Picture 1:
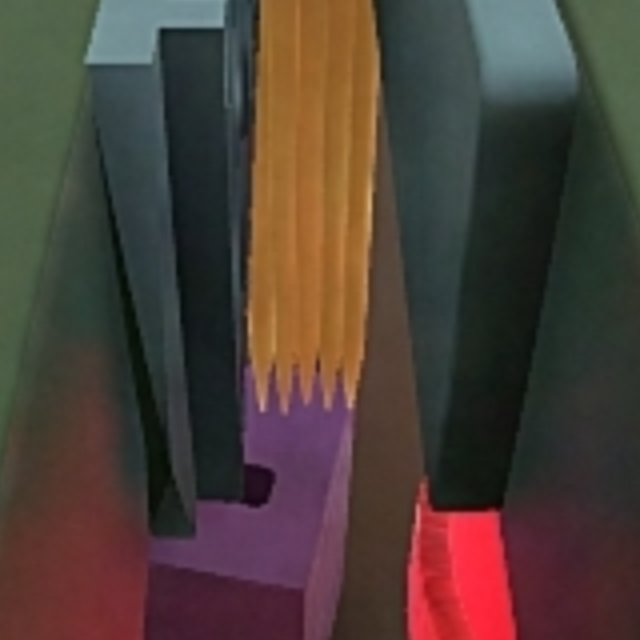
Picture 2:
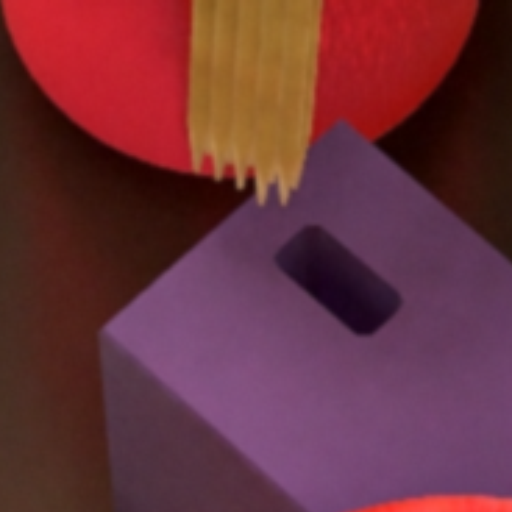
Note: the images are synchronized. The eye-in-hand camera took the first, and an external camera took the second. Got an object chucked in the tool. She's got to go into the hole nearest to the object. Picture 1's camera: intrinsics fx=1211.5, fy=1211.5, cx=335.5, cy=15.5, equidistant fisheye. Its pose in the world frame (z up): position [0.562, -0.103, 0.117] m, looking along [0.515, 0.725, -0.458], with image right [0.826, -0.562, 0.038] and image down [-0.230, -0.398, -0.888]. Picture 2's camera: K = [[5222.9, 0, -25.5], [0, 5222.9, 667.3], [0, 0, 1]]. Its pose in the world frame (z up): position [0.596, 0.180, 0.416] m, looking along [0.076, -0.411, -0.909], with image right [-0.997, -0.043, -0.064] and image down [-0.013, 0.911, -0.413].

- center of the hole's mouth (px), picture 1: (215, 479)
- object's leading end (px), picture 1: (305, 405)
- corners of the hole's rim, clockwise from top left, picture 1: (166, 449), (278, 468), (266, 509), (151, 488)
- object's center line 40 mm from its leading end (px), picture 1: (310, 42)
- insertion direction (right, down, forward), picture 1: [-0.04, 0.89, 0.46]
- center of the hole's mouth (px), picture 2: (338, 280)
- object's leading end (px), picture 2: (245, 183)
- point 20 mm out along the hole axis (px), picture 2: (338, 161)
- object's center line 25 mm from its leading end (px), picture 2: (255, 13)
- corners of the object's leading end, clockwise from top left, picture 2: (206, 150), (298, 192), (283, 217), (191, 174)
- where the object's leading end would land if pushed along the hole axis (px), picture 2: (247, 240)
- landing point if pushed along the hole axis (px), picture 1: (303, 472)
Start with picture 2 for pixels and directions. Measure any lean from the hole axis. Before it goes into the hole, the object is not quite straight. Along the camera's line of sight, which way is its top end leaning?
Away from the camera
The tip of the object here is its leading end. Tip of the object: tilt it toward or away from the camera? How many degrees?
Away, 3°
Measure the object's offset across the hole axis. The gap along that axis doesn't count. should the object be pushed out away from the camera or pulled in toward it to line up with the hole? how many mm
pulled in toward the camera, 4 mm
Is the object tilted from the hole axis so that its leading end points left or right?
left
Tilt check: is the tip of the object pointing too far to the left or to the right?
left
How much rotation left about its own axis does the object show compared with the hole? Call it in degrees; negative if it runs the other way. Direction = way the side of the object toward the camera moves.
-17
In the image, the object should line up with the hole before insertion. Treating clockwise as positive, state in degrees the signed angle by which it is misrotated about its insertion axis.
-17°
